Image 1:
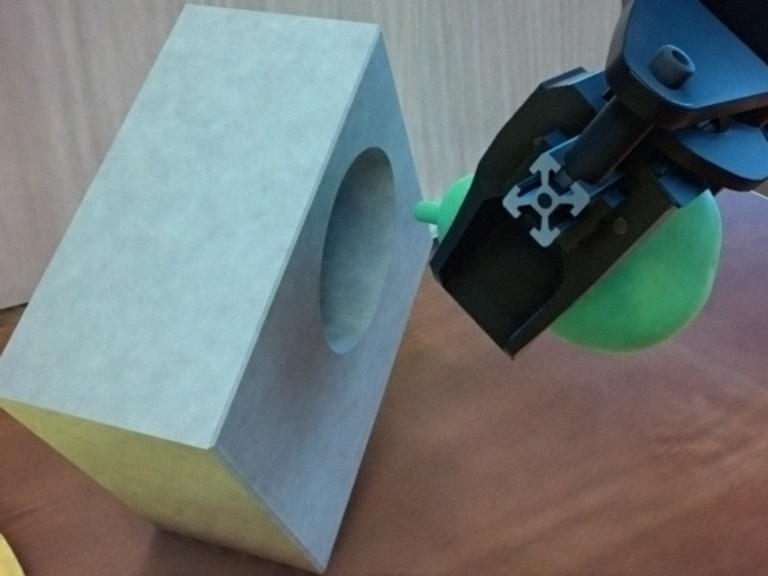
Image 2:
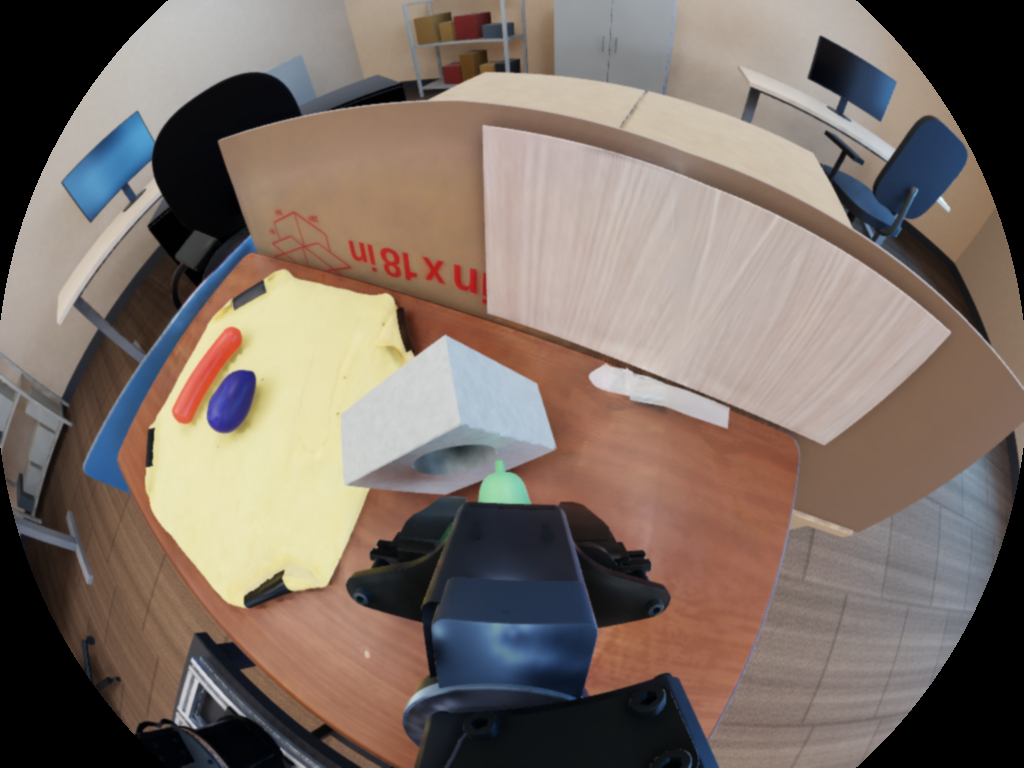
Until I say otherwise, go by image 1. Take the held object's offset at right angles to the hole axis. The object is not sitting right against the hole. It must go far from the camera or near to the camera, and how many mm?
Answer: Near to the camera, by 18 mm.
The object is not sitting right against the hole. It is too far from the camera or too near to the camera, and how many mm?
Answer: Too far from the camera, by 18 mm.
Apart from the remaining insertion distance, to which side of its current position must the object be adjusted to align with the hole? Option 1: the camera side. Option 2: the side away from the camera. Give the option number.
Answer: 1
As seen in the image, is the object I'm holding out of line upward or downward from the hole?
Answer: upward
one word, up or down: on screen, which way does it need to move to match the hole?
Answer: down
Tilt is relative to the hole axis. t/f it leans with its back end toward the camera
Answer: true
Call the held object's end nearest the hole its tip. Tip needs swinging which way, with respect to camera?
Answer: Toward the camera.
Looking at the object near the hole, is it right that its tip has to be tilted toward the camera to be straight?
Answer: Yes
